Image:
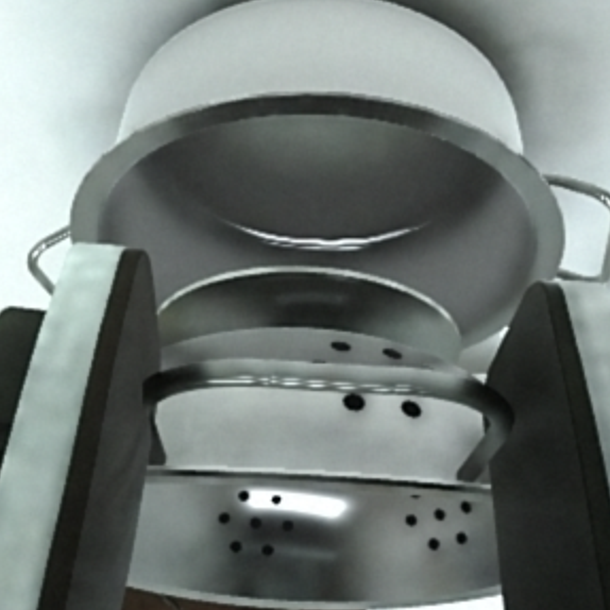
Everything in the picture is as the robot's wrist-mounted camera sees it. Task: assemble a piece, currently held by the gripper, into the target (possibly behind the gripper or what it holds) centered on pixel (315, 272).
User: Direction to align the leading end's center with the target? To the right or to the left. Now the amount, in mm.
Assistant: 1.3 mm right
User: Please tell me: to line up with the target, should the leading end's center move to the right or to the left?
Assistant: Right
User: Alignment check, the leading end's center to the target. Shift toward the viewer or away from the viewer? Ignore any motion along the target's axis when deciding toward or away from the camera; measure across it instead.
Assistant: Away
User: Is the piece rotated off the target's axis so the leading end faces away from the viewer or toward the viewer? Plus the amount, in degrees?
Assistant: 1.4° away
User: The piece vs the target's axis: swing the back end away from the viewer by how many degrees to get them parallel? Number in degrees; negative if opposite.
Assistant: 1.4
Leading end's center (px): [305, 351]
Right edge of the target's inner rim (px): [533, 278]
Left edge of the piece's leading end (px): [152, 342]
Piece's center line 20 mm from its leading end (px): [300, 454]
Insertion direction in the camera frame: [0.05, -0.76, 0.64]
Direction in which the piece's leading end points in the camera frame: [0.05, -0.75, 0.66]
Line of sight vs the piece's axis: 62.8°
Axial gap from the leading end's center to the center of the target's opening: 20.0 mm
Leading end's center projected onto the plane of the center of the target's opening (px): [309, 260]
